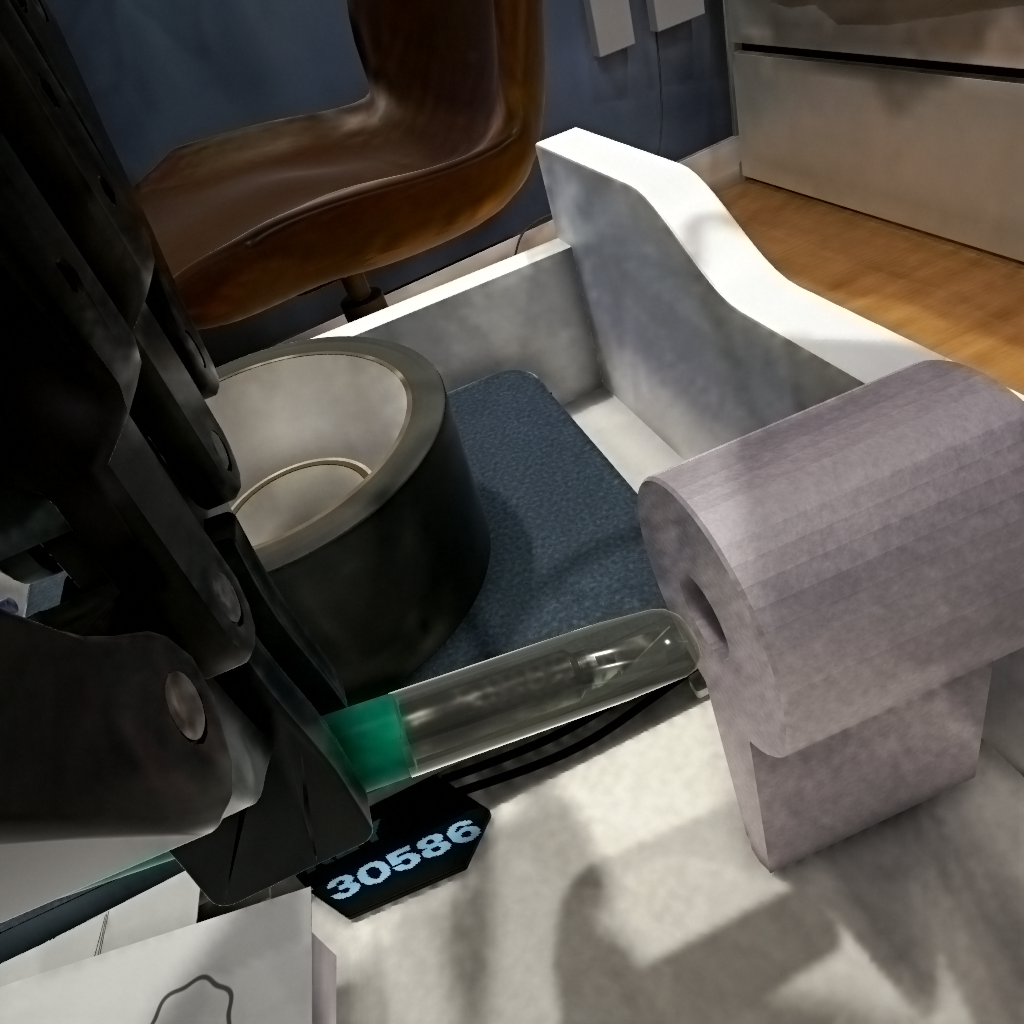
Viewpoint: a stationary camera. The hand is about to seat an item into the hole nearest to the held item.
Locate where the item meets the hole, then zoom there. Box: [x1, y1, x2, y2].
[300, 410, 810, 920]
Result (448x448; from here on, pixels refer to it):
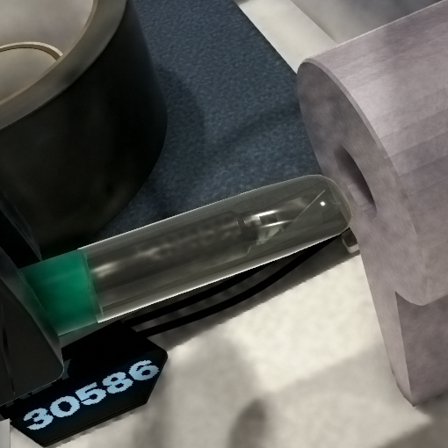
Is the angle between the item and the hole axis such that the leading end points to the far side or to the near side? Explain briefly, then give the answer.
If it were straight, the item would be seen about 78° from end-on
It's seen about 71° from end-on
Its rear end leans 78 - 71 = 7° to the near side, so its leading end points to the far side
Answer: far side
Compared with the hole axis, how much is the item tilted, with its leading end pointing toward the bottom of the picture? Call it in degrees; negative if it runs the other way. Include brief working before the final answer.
Leading end at (343, 196)
30 mm back along its center line: (177, 253)
If it were straight, that would be at (182, 267)
The difference has a component of 15.0 px toward the top of the picture
At about 6.14 px/mm, that's 15.0 / 6.14 = 2.4 mm
Its rear end leans asin(2.4 / 30) = 5° that way, so its leading end points toward the bottom of the picture
Answer: 5
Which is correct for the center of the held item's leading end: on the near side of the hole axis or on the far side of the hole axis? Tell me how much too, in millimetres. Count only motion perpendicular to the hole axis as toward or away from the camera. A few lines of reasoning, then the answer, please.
Leading end at (343, 196), hole at (354, 180)
Gap along the axis ≈ 3.8 mm
Pushed straight in, it lands at (363, 188)
Its miss has a component of 4.7 px to the near side
Scale that way ≈ 1.36 px/mm
Offset = 4.7 / 1.36 = 3.5 mm
Answer: near side, 3.5 mm
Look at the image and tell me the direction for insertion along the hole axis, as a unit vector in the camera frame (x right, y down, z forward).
[0.92, -0.39, 0.07]
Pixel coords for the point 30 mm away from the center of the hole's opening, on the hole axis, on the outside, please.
(199, 248)
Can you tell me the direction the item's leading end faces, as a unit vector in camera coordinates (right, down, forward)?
[0.94, -0.29, 0.16]
